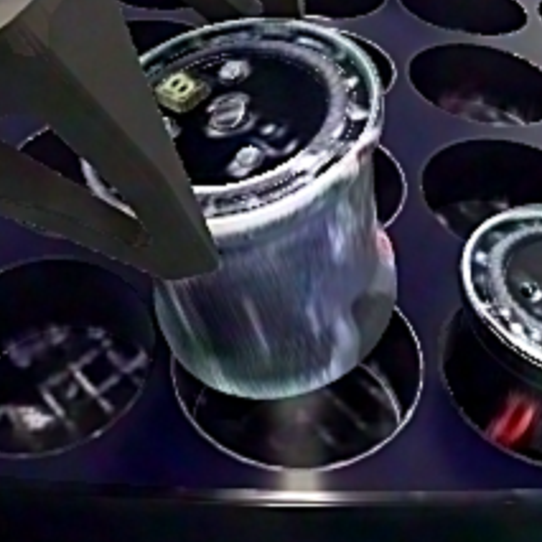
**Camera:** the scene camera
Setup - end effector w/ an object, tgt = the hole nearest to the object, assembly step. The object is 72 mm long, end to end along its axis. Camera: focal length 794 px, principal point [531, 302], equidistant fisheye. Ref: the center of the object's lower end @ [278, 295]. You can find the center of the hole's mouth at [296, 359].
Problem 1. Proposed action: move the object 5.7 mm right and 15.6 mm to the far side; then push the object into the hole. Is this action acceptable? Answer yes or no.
No. That move goes the wrong way. Swing the object's upper end 10.5° right and 6.7° to the far side, pivoting on its leading end. Move the object 5.7 mm right and 15.6 mm to the near side. Then guide it straight in.
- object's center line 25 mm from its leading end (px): [262, 240]
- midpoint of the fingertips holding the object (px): [245, 149]
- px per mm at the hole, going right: 3.4
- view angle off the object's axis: 38.4°
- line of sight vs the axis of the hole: 39.1°
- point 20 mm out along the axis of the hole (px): [297, 312]
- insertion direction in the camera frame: [-0.23, 0.68, 0.69]
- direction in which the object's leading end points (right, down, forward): [-0.08, 0.59, 0.81]
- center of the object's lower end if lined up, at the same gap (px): [297, 336]
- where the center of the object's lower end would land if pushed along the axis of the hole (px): [278, 318]
